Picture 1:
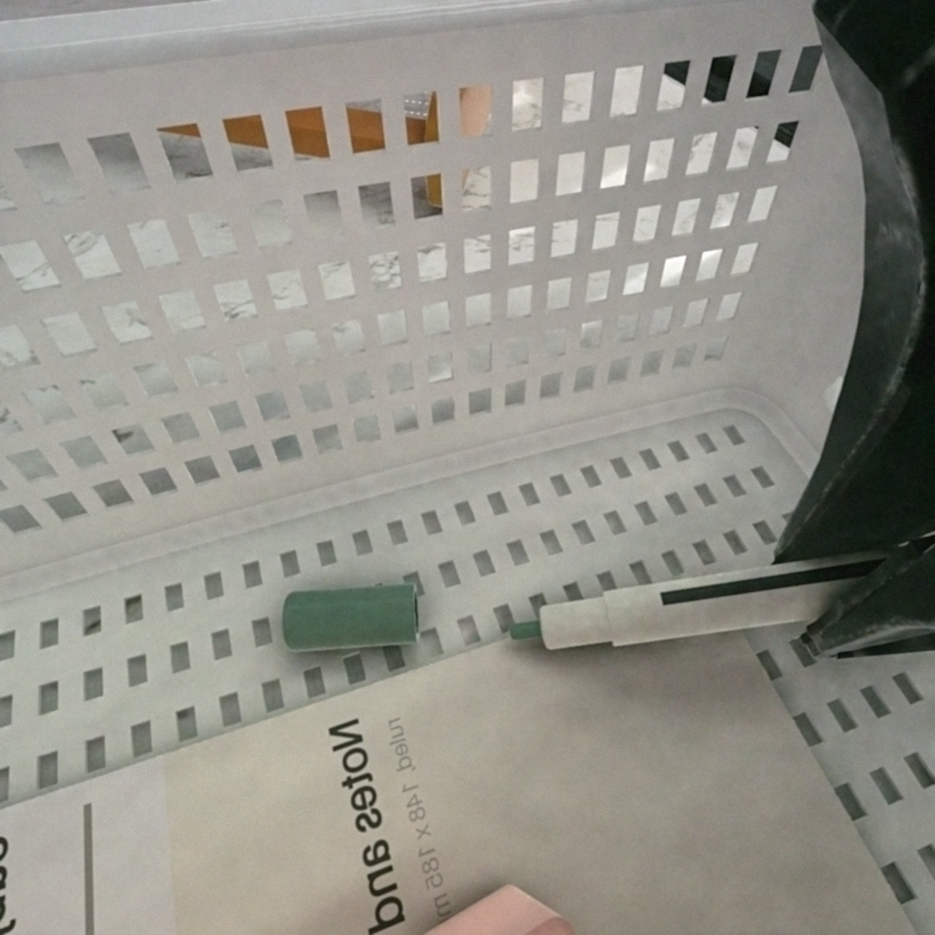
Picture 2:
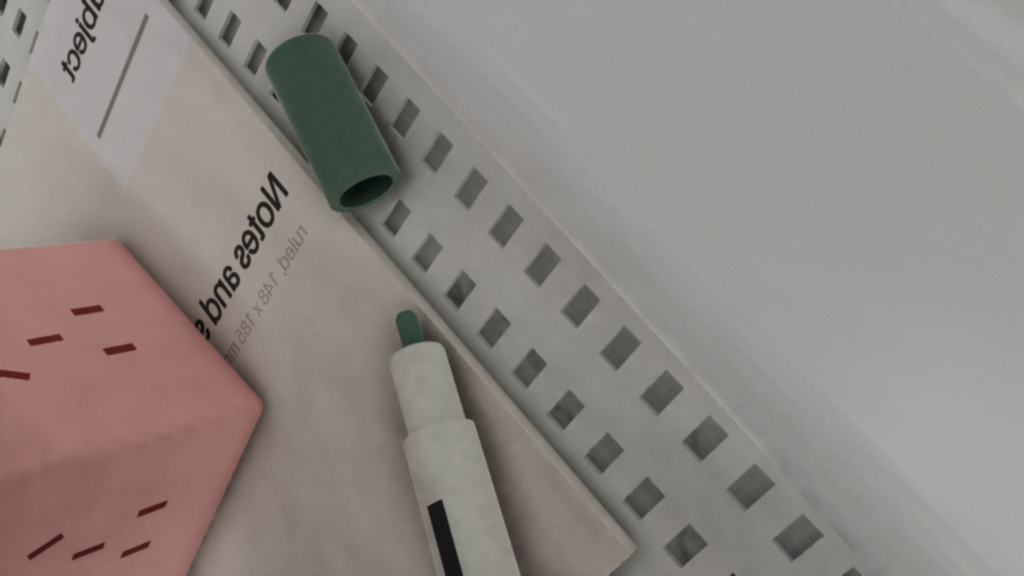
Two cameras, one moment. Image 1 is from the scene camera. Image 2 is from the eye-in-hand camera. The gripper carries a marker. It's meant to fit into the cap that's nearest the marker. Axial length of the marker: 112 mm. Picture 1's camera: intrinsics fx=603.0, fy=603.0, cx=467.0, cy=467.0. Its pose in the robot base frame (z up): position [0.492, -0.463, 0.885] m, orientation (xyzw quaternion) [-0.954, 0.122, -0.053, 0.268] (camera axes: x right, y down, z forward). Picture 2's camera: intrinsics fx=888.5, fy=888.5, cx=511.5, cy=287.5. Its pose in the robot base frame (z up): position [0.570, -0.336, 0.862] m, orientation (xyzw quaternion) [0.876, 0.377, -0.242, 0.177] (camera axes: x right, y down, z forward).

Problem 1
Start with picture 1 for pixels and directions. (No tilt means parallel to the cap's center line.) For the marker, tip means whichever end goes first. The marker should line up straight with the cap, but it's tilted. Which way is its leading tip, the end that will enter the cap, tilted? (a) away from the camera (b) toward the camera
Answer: a
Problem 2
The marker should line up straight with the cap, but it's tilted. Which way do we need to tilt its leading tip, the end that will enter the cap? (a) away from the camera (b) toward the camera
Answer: b
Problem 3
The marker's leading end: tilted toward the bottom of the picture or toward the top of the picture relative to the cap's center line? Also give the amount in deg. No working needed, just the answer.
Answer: Down, 4 degrees
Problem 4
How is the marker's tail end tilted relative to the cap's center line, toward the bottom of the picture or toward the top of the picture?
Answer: Up
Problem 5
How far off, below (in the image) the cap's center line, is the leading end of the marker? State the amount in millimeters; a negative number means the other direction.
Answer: 6
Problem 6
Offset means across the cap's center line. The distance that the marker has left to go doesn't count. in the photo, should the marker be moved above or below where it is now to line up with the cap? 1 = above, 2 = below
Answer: 1
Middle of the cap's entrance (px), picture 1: (416, 612)
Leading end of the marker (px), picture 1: (509, 632)
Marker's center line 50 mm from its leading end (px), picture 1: (731, 600)
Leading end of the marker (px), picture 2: (404, 312)
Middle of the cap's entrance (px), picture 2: (366, 191)
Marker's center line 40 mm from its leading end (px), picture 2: (467, 533)
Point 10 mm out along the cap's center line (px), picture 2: (390, 239)
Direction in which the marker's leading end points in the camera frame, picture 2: [-0.30, -0.86, 0.42]
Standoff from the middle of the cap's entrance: 22 mm
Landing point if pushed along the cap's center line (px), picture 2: (354, 209)
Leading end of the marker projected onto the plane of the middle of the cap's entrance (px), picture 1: (417, 639)
